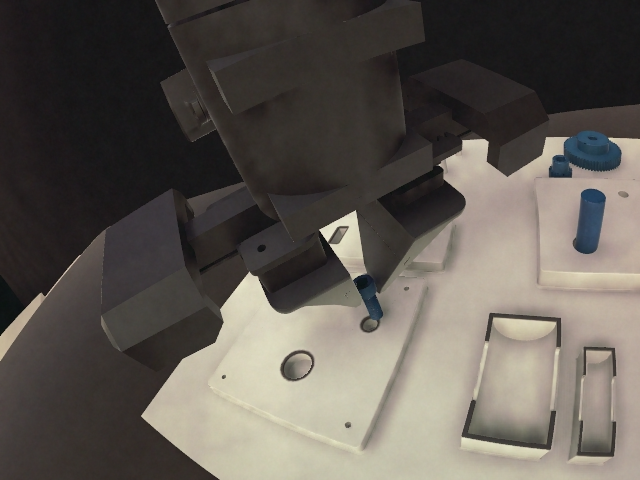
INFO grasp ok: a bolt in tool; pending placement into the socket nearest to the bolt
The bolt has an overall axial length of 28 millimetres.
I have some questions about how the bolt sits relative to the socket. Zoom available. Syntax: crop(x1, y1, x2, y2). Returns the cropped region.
crop(310, 250, 410, 350)
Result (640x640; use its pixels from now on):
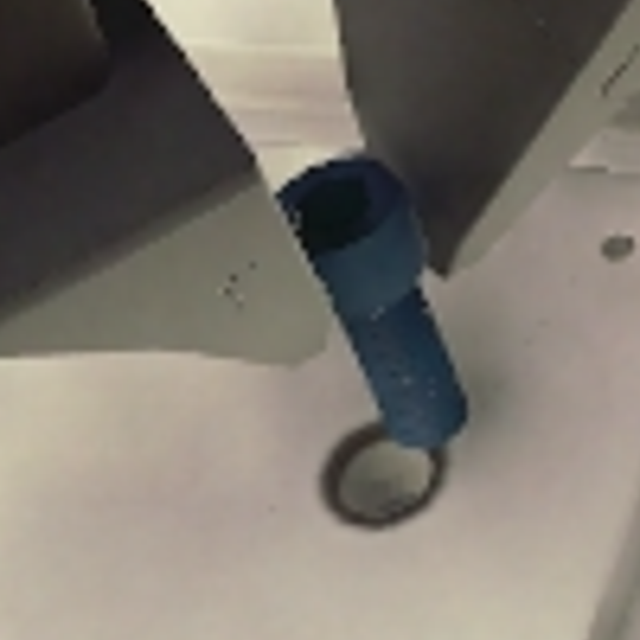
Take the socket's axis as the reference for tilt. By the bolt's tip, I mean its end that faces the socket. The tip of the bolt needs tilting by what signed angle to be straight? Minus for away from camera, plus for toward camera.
-5°
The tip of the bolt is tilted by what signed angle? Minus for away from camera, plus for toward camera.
+5°
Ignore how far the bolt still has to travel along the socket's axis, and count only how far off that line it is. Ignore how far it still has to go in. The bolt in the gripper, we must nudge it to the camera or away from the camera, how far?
To the camera, 3.1 mm.
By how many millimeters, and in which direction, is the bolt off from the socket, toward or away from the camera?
3.1 mm away from the camera
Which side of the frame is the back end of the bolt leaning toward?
Left
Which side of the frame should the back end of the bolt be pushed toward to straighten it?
Right
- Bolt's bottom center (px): [428, 419]
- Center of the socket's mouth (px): [383, 473]
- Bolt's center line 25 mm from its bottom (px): [343, 227]
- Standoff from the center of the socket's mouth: 1.2 mm
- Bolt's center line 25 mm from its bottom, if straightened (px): [360, 239]
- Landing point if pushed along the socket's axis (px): [431, 426]
